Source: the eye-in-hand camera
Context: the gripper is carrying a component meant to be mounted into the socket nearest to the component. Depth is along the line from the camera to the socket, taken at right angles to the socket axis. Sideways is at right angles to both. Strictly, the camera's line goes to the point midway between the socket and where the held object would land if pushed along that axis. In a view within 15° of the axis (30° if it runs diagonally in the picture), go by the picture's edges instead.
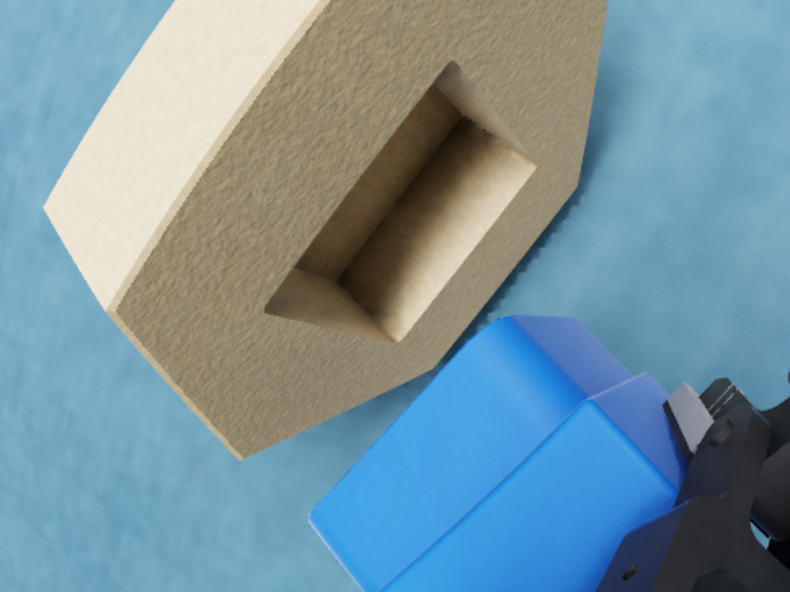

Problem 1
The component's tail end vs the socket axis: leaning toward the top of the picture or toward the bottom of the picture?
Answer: down
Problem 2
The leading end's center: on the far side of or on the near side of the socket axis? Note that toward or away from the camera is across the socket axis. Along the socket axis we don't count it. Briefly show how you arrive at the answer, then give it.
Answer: Leading end at (453, 414), socket at (420, 226)
Gap along the axis ≈ 38.8 mm
Pushed straight in, it lands at (340, 304)
Its miss has a component of 7.3 px to the near side
Scale that way ≈ 2.05 px/mm
Offset = 7.3 / 2.05 = 3.6 mm
Answer: near side
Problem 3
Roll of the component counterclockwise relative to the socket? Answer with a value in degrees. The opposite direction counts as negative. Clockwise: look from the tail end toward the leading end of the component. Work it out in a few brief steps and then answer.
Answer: Across its leading end, its midline runs from (372, 498) to (546, 314)
Matched to the socket, that would run from (364, 501) to (550, 316)
So it's rolled about 7° counterclockwise
Answer: 7
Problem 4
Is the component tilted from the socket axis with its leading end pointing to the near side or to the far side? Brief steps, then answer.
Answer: If it were straight, the component would be seen about 74° from end-on
It's seen about 78° from end-on
Its tail end leans 78 - 74 = 4° to the far side, so its leading end points to the near side
Answer: near side
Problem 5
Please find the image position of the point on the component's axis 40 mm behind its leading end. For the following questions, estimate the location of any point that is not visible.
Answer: (578, 554)
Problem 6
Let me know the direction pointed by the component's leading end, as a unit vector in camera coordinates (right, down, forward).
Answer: [-0.62, -0.68, 0.39]
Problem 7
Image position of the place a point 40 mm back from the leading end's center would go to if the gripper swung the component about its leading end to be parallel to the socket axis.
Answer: (589, 544)
